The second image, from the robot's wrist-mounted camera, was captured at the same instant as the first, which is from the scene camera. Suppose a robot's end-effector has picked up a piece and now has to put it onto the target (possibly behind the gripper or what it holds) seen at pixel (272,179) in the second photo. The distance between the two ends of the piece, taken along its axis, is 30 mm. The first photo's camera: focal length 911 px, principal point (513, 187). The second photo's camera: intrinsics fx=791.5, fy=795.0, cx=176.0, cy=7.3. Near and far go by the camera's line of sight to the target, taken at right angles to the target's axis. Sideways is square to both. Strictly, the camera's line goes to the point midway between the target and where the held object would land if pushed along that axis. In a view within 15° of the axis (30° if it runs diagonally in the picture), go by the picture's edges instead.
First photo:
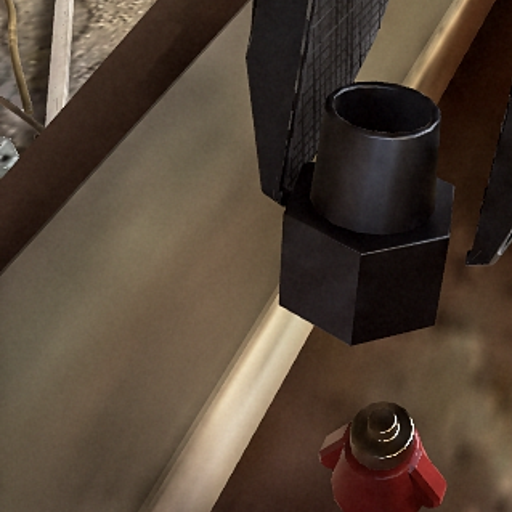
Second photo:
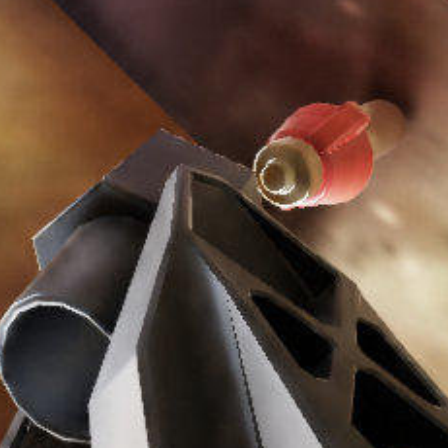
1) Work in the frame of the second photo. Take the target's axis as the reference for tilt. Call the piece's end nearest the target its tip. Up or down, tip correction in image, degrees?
Down 13°
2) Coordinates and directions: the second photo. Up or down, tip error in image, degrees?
Up 13°
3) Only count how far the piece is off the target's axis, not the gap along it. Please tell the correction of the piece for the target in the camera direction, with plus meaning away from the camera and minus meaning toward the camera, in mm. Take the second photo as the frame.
+4.0 mm
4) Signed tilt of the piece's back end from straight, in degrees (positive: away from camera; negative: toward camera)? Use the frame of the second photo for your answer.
-5°
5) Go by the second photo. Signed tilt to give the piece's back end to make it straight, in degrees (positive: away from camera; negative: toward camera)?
+5°
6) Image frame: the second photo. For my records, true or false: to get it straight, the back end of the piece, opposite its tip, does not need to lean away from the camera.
False
